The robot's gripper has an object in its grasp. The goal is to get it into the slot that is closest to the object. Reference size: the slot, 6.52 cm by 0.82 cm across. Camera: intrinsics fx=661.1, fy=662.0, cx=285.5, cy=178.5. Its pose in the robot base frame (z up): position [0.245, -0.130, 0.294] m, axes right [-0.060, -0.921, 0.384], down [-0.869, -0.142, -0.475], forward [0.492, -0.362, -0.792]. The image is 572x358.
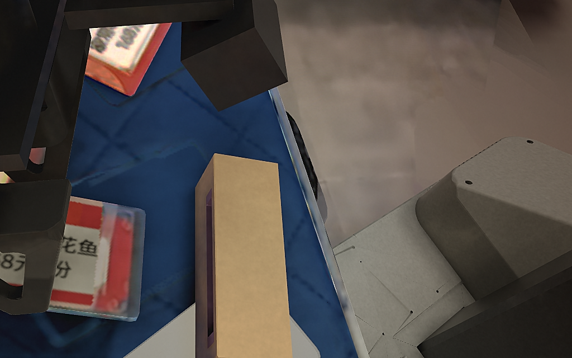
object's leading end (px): (142, 262)
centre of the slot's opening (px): (209, 264)
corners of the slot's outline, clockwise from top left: (211, 196), (213, 331), (207, 337), (206, 205)
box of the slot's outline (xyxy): [206, 196, 213, 337]
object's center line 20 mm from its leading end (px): (95, 255)
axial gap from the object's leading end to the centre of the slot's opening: 0.0298 m
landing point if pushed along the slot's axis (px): (207, 268)
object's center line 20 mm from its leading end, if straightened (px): (95, 257)
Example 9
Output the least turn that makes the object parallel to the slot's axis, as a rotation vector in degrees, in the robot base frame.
[0, 0, 4]
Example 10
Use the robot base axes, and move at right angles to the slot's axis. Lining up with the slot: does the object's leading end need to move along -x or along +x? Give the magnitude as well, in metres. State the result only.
0.0010 m +x
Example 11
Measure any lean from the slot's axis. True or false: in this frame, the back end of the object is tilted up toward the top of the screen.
True
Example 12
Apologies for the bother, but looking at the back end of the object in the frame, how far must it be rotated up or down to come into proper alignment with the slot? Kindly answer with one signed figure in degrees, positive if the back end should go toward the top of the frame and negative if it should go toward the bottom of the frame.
-3°
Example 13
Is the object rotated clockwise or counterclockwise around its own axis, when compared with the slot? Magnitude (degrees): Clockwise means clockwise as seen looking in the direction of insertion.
13 deg counterclockwise
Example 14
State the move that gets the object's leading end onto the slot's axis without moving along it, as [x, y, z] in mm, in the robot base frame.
[1.0, 0.0, 3.1]
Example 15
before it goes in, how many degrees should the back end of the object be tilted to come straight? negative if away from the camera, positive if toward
+2°
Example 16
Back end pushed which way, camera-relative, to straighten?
Toward the camera.
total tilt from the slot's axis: 4 deg
